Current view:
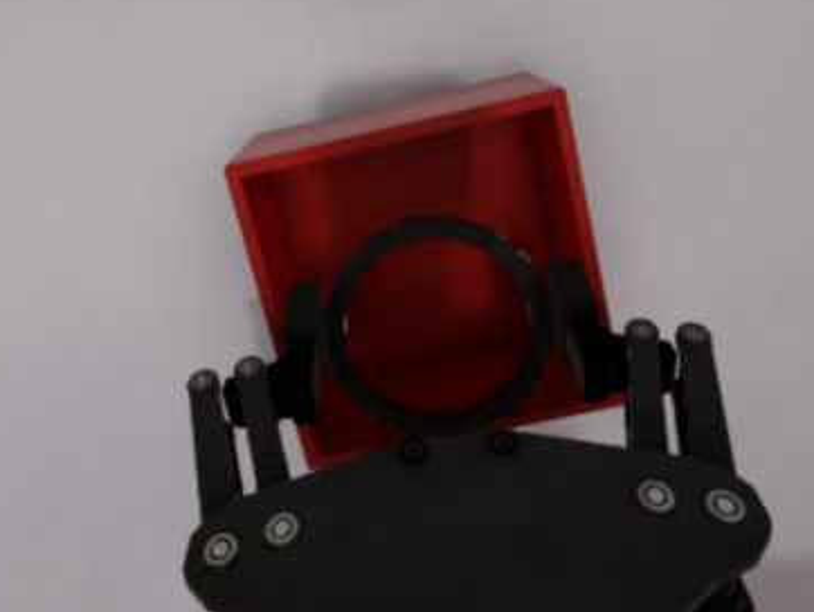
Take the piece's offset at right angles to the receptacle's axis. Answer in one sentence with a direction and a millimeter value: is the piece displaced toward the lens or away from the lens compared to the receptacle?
It is displaced 4 mm away from the lens.
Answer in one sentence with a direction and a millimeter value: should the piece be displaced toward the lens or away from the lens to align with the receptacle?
It should be displaced 4 mm toward the lens.
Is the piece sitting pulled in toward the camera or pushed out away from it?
Pushed out away from the camera, 4 mm.
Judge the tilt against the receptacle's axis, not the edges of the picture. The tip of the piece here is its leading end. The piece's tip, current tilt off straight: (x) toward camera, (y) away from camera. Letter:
y
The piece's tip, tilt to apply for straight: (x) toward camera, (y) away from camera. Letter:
x
